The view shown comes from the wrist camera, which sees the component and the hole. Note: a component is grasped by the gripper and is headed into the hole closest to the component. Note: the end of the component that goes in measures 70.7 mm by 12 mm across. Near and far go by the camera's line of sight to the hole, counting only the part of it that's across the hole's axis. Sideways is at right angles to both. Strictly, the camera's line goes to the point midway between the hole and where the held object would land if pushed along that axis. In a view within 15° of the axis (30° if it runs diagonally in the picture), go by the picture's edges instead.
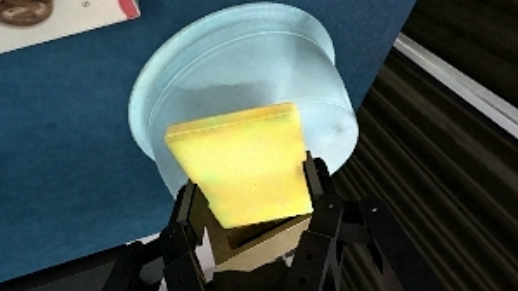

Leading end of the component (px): (268, 214)
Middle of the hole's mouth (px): (272, 219)
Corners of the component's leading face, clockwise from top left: (224, 215), (310, 198), (314, 212), (224, 229)
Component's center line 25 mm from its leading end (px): (261, 197)
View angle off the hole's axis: 19 deg
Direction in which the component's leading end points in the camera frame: [0.21, 0.75, 0.62]
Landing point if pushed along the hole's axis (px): (268, 215)

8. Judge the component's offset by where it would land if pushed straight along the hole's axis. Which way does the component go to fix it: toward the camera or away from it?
Toward the camera, 3.9 mm.

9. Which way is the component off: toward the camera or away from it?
Away from the camera, 3.9 mm.

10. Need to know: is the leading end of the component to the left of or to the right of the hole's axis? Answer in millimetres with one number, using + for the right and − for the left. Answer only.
-0.9

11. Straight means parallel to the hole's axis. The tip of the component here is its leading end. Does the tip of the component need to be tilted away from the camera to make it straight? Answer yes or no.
yes

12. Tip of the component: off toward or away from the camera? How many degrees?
Toward, 7°

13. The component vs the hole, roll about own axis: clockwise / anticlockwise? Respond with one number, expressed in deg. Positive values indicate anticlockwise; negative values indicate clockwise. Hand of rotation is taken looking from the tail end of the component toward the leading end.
-16

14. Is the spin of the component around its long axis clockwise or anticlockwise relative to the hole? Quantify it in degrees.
16 deg clockwise
